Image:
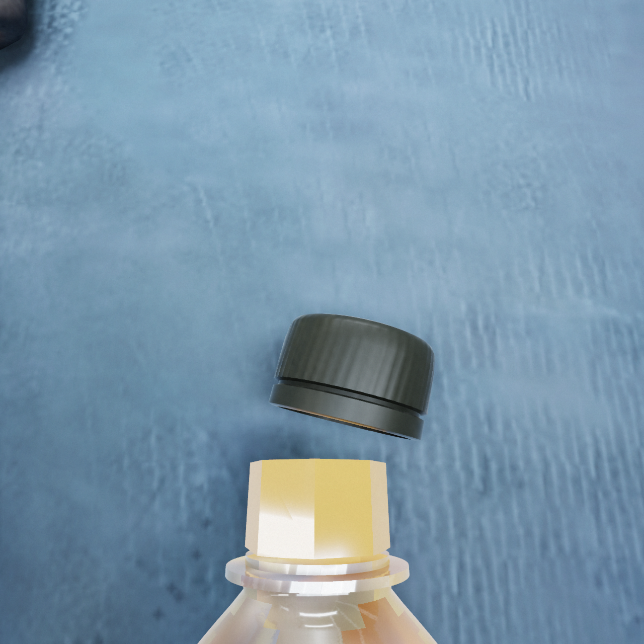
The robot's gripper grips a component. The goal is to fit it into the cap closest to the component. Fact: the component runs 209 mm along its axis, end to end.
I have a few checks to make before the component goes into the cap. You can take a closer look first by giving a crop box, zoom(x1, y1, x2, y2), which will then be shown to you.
zoom(150, 264, 530, 644)
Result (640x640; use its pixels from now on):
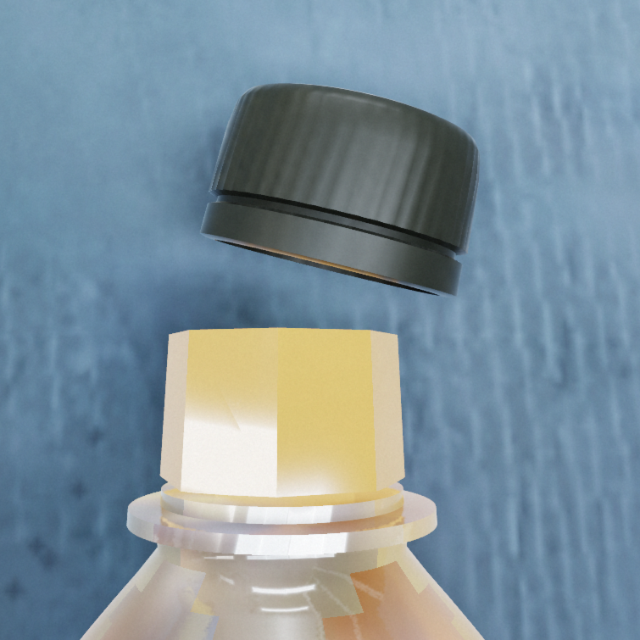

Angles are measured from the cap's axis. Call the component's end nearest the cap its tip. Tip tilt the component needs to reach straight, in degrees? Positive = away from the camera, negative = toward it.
-7.2°

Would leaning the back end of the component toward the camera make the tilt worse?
Yes

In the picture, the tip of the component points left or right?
left

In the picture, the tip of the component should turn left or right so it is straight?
right

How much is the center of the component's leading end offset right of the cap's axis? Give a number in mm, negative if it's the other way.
-2.9

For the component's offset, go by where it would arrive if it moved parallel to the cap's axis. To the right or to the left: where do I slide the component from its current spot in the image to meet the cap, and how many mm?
To the right, 2.9 mm

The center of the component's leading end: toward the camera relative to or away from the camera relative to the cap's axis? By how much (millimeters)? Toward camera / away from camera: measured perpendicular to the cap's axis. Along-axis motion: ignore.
Hard to tell from this view: somewhere between 4.0 mm toward and 12.0 mm away. I'd look again from closer, or from another side.

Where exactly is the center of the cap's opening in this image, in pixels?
(325, 267)

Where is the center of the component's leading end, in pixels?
(282, 333)

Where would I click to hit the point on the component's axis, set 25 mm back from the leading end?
(282, 618)

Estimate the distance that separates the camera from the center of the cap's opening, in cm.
8.0 cm

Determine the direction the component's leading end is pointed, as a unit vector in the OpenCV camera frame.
[0.00, -0.93, 0.37]

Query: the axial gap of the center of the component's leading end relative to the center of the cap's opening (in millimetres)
7.8 mm

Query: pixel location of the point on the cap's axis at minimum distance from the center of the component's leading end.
(309, 339)
